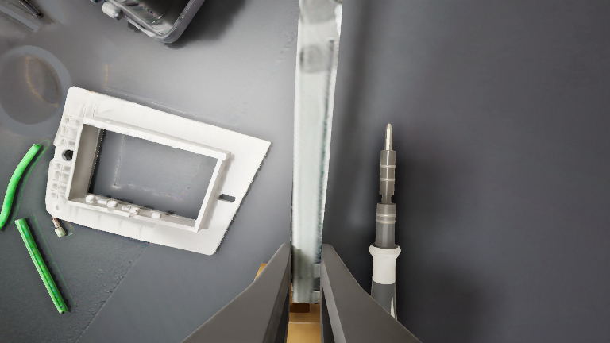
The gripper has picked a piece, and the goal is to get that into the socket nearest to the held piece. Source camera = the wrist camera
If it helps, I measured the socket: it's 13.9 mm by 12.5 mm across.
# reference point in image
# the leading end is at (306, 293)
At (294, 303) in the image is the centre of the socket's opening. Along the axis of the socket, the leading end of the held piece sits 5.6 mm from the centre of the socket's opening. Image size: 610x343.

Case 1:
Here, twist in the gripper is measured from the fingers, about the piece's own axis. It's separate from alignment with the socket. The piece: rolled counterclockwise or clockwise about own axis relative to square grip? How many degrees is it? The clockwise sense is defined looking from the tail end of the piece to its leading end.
2 deg clockwise
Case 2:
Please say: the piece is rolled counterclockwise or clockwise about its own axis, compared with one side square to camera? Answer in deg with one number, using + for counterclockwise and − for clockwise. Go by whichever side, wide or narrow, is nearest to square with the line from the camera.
-1
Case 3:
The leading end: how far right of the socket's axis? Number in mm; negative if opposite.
4.5
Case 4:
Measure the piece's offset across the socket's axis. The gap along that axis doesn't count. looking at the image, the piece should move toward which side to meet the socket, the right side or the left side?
the left side
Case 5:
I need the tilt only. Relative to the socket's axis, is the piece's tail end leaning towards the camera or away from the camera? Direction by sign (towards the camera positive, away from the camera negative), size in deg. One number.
19
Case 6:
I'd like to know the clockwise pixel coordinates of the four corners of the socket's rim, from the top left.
(280, 295), (310, 296), (310, 313), (276, 311)
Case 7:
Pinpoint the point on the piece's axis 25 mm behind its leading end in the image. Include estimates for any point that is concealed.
(308, 239)
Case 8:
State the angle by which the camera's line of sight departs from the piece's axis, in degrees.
47
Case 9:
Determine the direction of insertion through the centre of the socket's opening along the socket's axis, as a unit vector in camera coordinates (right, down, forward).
[-0.03, 1.00, 0.07]
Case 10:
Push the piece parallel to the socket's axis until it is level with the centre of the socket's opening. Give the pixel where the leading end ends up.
(305, 307)
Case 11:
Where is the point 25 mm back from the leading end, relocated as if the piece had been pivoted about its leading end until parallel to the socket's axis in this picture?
(308, 230)
